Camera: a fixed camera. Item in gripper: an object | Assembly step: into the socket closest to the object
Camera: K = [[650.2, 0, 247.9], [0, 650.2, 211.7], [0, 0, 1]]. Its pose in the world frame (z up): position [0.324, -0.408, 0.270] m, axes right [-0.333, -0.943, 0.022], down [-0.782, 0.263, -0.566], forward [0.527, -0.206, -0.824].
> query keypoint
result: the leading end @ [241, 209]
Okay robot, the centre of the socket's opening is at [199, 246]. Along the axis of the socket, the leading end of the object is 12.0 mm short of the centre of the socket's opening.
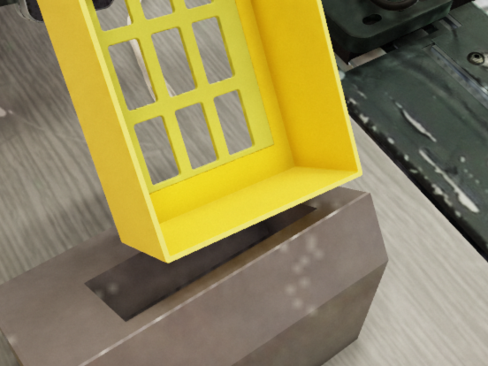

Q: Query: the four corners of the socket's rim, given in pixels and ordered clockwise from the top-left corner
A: [82, 283], [253, 190], [318, 207], [125, 321]

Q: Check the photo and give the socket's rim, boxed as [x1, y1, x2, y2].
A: [82, 190, 318, 321]

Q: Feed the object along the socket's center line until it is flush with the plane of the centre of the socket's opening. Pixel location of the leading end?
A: [254, 245]

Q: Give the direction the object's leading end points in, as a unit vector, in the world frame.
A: [-0.68, -0.07, -0.73]

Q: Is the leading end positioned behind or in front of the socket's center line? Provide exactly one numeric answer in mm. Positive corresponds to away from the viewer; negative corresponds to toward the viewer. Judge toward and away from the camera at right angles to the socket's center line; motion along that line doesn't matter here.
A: -14.4

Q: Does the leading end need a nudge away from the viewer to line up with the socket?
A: yes

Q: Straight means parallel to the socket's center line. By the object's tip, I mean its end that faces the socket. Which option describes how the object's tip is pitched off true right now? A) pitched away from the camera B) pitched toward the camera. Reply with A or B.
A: B

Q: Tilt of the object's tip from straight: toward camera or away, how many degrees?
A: Toward, 6°

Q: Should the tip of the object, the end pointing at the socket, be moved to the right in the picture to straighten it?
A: Yes

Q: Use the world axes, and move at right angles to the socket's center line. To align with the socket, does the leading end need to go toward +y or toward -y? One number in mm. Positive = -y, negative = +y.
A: -13.8
